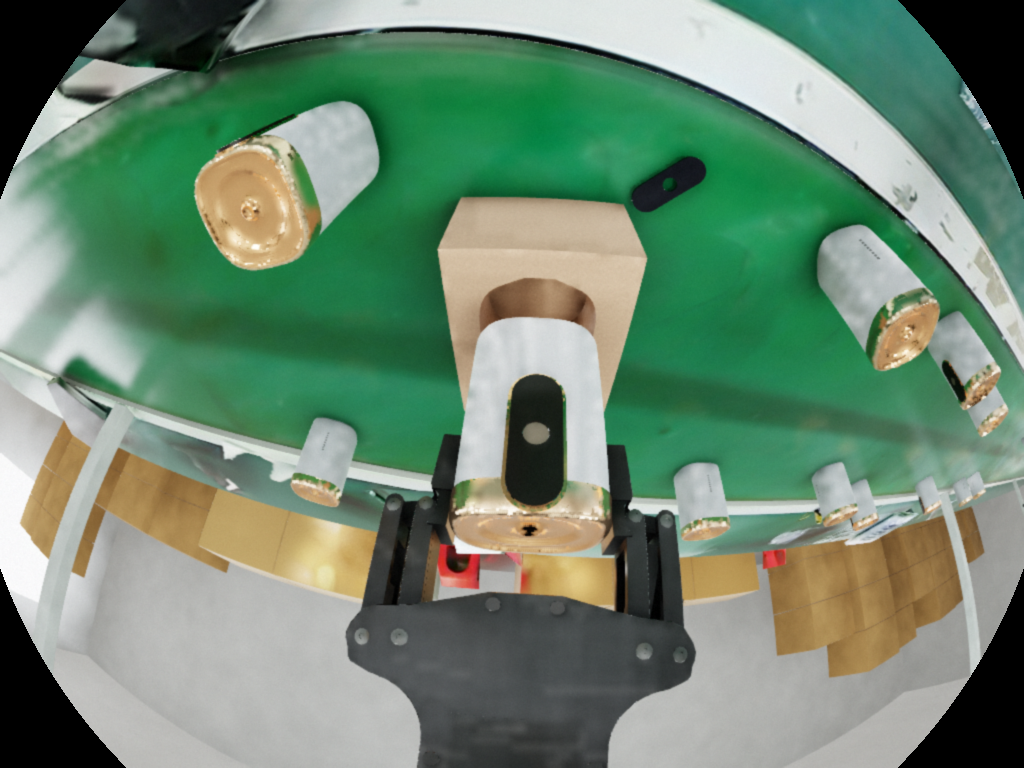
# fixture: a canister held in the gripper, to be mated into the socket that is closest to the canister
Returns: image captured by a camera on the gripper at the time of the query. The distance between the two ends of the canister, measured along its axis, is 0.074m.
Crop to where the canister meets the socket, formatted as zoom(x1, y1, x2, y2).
zoom(290, 180, 720, 610)
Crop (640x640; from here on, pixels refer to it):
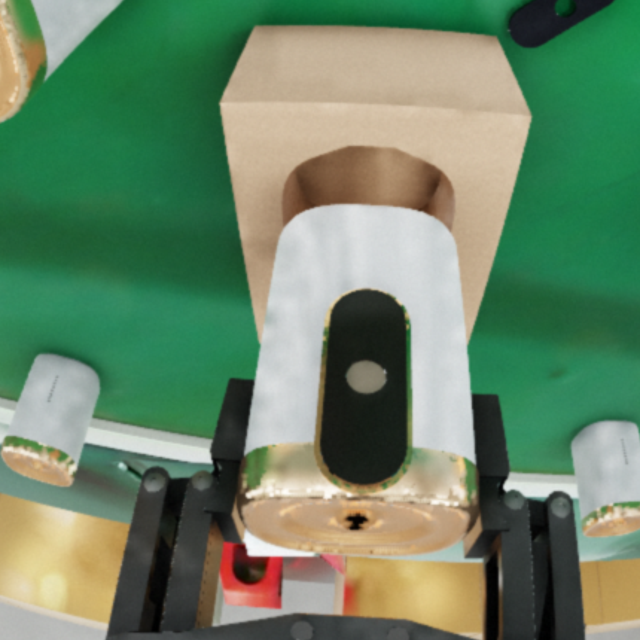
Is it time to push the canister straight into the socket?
Yes. It's lined up and straight, so push it straight in.
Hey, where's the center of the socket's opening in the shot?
(367, 222)
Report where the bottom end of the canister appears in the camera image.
(366, 266)
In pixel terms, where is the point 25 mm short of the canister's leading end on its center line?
(363, 340)
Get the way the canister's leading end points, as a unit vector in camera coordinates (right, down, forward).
[0.06, -0.79, 0.61]
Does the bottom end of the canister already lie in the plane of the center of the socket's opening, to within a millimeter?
No
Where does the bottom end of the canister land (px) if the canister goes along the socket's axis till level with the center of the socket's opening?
(367, 223)
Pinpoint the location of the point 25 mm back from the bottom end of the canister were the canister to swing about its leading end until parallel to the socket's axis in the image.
(363, 338)
